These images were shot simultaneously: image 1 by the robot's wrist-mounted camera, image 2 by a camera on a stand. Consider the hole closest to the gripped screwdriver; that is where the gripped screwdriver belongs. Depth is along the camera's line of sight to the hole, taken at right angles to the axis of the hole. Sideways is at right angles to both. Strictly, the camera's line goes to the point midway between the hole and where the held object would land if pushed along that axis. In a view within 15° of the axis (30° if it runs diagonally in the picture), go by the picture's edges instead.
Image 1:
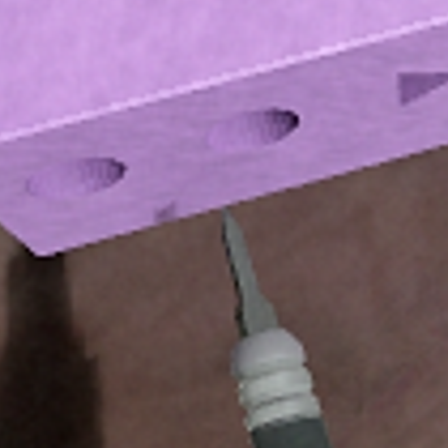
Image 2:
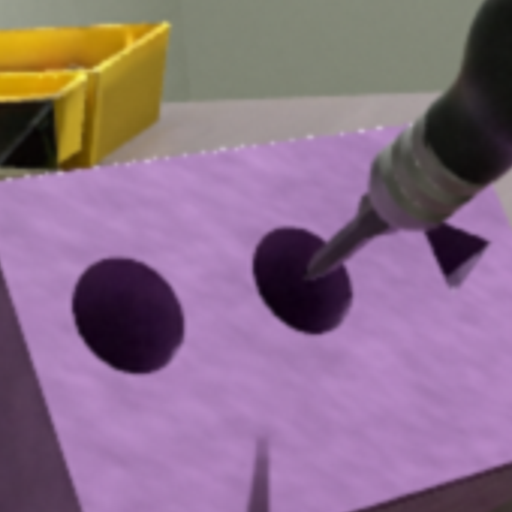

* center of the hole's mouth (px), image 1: (251, 131)
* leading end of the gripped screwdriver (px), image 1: (224, 207)
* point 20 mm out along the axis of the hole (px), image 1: (303, 307)
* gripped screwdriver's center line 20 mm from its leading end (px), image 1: (274, 383)
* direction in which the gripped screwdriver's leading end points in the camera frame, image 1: [-0.29, -0.95, 0.11]
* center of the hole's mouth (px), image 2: (303, 279)
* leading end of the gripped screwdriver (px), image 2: (305, 278)
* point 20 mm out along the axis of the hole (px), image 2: (424, 176)
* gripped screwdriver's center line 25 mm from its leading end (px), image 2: (466, 139)
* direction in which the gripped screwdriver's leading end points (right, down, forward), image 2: [-0.55, 0.57, 0.61]
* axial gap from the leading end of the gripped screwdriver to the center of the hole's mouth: 6.6 mm
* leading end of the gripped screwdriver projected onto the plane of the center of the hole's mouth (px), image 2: (267, 310)
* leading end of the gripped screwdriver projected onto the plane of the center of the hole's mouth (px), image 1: (207, 150)
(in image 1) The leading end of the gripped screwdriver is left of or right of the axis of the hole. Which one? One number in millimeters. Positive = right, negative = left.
-5.0
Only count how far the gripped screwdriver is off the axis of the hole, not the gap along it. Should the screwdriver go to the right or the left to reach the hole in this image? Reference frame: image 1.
The right
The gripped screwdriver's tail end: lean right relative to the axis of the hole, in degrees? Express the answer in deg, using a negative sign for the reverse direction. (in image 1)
0
